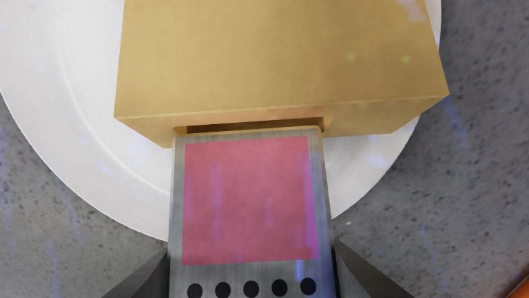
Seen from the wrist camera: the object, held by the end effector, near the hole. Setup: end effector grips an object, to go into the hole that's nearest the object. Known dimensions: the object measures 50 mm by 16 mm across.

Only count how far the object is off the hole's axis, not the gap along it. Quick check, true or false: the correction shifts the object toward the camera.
True
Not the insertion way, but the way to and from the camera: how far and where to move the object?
4.7 mm closer to the camera
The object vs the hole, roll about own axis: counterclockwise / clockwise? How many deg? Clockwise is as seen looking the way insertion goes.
1° counterclockwise
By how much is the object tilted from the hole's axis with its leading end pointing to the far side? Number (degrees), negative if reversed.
+1
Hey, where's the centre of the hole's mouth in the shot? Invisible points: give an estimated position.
(253, 130)
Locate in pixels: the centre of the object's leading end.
(247, 135)
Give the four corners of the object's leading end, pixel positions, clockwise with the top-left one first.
(171, 133), (320, 123), (313, 137), (187, 146)
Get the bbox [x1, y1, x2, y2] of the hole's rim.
[169, 115, 334, 142]
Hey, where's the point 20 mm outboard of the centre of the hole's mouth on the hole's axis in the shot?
(257, 189)
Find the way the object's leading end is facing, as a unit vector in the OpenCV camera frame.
[-0.05, -0.96, 0.26]
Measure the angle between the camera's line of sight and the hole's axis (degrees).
71
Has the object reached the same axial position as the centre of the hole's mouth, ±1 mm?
Yes
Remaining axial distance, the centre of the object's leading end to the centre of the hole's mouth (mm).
0.3 mm
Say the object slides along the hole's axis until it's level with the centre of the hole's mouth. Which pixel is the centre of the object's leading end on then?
(247, 135)
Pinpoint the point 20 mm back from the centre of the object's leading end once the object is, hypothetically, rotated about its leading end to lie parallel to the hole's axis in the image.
(250, 191)
